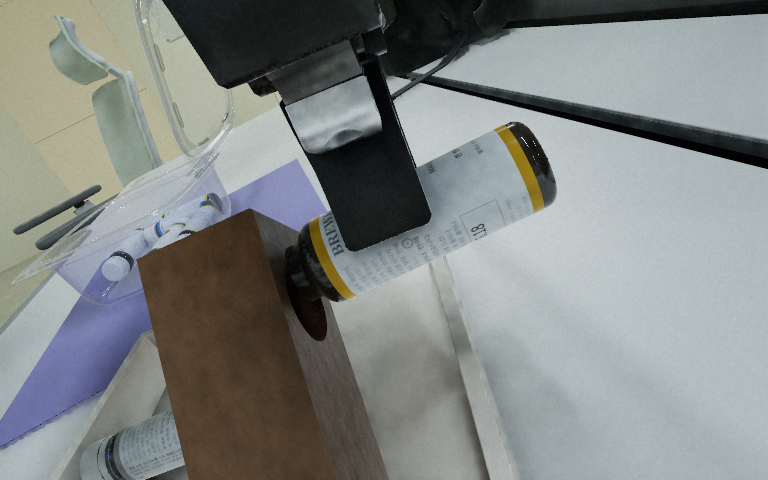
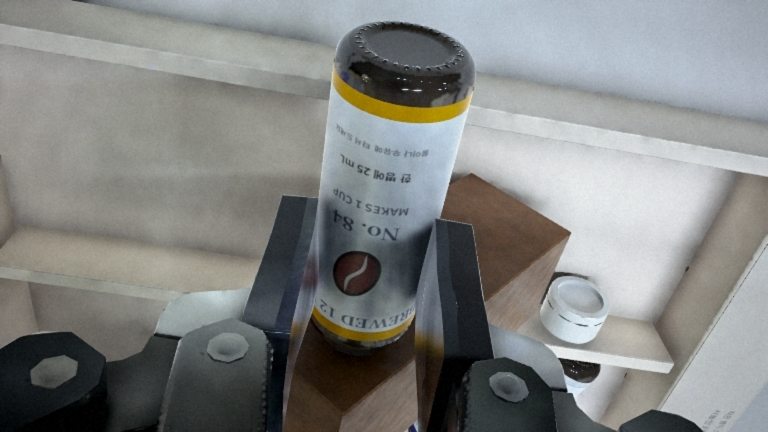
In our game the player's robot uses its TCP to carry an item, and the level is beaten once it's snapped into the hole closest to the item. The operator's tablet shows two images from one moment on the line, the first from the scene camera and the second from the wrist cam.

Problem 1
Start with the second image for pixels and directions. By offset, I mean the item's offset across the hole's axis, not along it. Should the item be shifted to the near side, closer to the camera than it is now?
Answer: No

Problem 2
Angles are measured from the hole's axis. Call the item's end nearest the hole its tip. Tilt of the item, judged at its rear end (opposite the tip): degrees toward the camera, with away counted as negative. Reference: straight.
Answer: 2°

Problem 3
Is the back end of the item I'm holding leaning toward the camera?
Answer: Yes.
